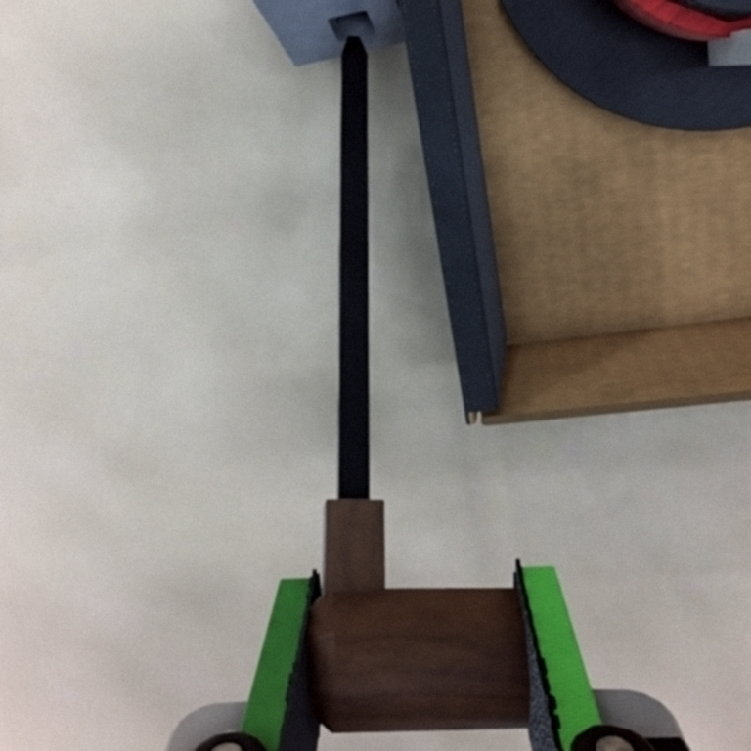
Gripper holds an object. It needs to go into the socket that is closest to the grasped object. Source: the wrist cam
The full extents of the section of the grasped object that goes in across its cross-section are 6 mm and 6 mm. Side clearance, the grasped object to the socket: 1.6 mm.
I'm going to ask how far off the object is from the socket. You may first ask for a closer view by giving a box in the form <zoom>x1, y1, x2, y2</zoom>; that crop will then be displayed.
<zoom>240, 0, 470, 230</zoom>
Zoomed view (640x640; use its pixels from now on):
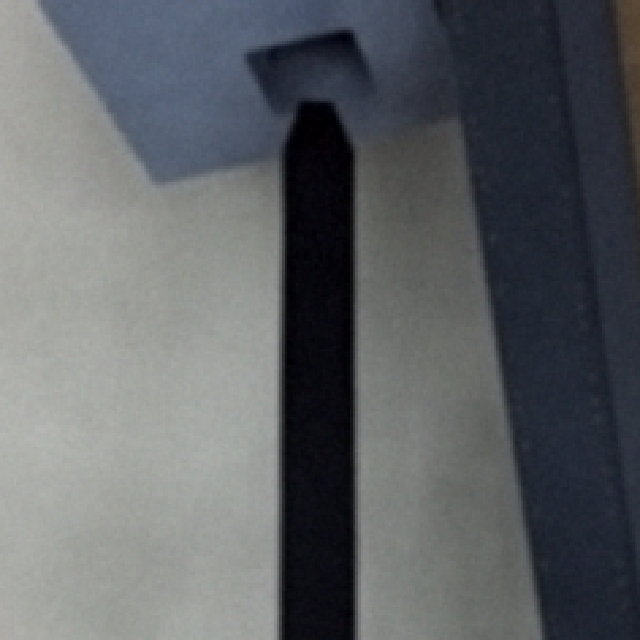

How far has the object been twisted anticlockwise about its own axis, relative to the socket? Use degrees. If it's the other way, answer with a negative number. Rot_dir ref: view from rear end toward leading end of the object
-20.9

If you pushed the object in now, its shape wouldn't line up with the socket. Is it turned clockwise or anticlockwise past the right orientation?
It's turned clockwise past it.

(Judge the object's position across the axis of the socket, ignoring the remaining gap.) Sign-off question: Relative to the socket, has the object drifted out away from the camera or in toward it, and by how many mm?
Out away from the camera, 2.4 mm

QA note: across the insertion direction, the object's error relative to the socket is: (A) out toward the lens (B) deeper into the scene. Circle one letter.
B

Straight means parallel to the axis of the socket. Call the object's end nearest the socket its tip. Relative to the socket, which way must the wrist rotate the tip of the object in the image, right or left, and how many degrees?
Left, 3.7 degrees

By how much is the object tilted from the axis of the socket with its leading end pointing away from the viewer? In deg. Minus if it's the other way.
5.8
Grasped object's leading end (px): (315, 109)
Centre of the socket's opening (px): (312, 73)
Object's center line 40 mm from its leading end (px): (315, 543)
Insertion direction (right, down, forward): [-0.07, -0.98, 0.18]
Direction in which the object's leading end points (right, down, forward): [-0.01, -0.96, 0.28]
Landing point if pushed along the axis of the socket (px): (314, 91)
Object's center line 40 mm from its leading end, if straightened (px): (350, 564)
